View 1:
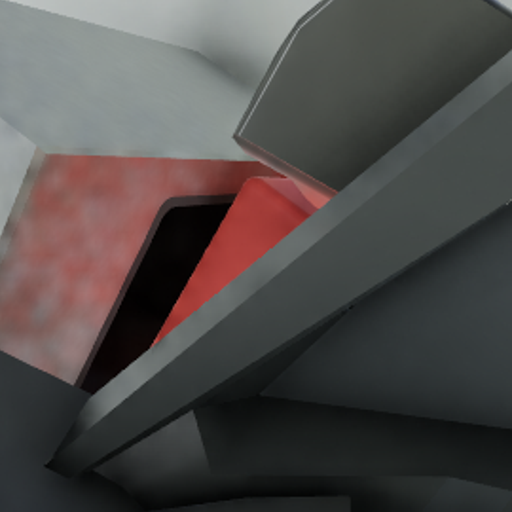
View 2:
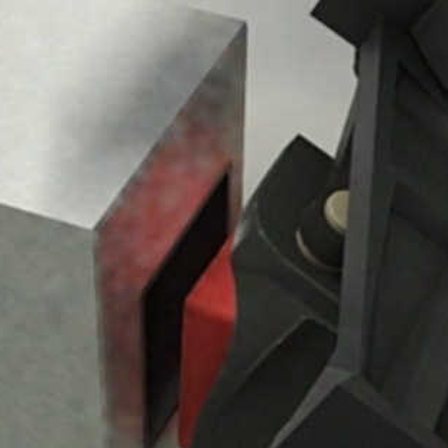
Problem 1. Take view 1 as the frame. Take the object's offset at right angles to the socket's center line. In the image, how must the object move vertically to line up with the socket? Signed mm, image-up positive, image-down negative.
-10.1 mm
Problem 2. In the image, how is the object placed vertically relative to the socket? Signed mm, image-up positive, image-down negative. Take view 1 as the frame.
+10.1 mm
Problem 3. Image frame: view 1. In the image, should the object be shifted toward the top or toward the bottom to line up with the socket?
Toward the bottom
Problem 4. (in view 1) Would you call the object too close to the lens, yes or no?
No
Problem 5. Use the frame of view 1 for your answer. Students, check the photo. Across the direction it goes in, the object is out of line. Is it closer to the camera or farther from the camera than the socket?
Farther
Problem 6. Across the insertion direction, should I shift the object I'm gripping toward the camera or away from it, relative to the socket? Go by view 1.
I should shift it toward the camera.
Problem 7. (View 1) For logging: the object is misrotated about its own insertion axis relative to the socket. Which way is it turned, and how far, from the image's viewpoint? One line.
clockwise 2.3 degrees
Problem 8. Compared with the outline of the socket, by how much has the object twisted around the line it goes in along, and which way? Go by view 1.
Clockwise, 2.3°.
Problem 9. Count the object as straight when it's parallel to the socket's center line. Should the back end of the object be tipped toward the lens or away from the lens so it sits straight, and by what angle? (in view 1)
Toward the lens, 1.6°
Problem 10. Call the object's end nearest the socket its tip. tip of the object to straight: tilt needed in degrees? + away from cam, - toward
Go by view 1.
+1.6°
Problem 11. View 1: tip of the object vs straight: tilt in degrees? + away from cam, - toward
-1.6°
